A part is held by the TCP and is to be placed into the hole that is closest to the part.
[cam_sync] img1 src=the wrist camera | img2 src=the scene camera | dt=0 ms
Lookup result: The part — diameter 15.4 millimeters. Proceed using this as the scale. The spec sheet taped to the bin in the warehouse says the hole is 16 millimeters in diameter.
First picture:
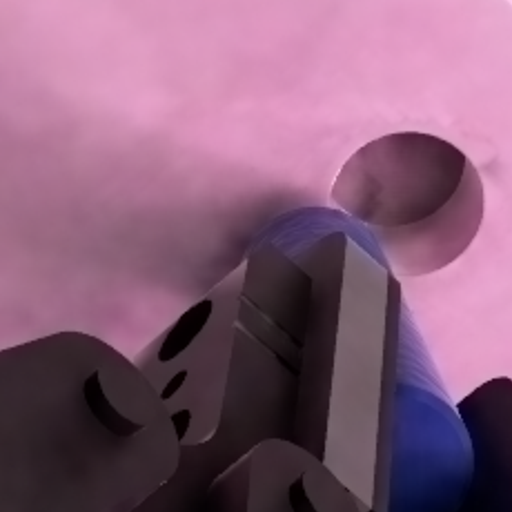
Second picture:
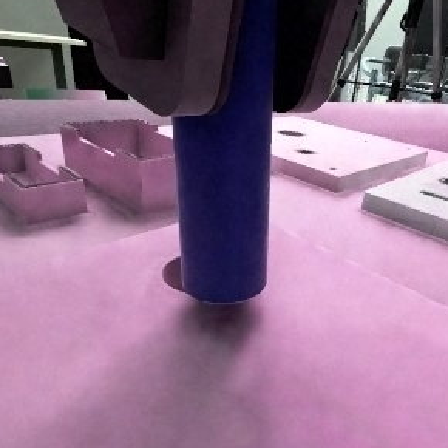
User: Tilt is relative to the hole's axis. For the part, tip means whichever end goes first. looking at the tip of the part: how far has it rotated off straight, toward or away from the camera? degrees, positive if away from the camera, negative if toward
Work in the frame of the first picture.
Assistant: +2.5°
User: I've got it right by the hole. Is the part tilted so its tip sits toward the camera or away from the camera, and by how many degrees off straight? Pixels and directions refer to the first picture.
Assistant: Tip away from the camera, 2.5°
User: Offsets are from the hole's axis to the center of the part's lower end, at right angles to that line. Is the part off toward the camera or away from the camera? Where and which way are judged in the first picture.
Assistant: away from the camera
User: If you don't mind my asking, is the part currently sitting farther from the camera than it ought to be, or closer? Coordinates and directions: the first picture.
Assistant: farther
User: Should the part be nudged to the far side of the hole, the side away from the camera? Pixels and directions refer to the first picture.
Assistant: No
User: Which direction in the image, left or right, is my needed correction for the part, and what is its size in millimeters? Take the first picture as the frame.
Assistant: Right, 11.2 mm
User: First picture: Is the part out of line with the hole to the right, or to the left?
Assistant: left
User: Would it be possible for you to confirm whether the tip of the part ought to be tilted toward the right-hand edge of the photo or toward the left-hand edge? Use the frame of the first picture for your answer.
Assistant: It ought to be tilted toward the right-hand edge.
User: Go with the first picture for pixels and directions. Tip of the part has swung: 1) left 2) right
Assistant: 1
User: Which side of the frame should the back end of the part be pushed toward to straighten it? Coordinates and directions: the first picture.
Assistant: Left
